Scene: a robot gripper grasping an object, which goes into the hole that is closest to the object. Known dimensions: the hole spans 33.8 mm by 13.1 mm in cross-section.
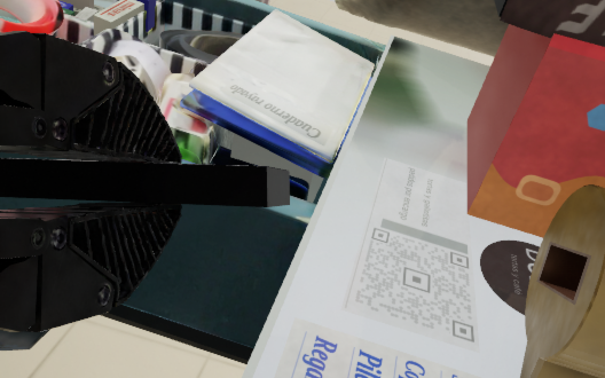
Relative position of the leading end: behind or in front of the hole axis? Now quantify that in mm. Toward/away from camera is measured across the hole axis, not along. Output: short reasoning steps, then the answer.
Leading end at (281,187), hole at (561,270)
Gap along the axis ≈ 93.9 mm
Pushed straight in, it lands at (557,274)
Its miss has a component of 1.9 px away from the viewer
Scale that way ≈ 1.12 px/mm
Offset = 1.9 / 1.12 = 1.7 mm
Answer: 1.7 mm behind
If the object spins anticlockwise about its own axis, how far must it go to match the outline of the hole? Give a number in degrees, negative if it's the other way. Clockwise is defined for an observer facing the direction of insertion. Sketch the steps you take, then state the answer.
Across its leading end, its midline runs from (280,206) to (281,168)
Matched to the hole, that would run from (280,206) to (281,168)
So it's rolled about 0°
Answer: 0
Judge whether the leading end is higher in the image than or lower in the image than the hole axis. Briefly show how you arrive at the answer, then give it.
Leading end at (281,187), hole at (561,270)
Gap along the axis ≈ 93.9 mm
Pushed straight in, it lands at (557,274)
Its miss has a component of 5.1 px toward the bottom of the picture
Scale that way ≈ 3.11 px/mm
Offset = 5.1 / 3.11 = 1.6 mm
Answer: lower
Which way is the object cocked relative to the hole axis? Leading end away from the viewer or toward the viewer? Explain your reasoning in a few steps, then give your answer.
If it were straight, the object would be seen about 100° from end-on
It's seen about 104° from end-on
Its tail end leans 104 - 100 = 4° away from the viewer, so its leading end points toward the viewer
Answer: toward
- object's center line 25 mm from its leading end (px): (206,184)
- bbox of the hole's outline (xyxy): [539, 244, 587, 300]
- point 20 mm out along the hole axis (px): (501,251)
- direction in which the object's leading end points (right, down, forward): [1.00, 0.03, -0.08]
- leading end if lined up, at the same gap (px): (282,182)
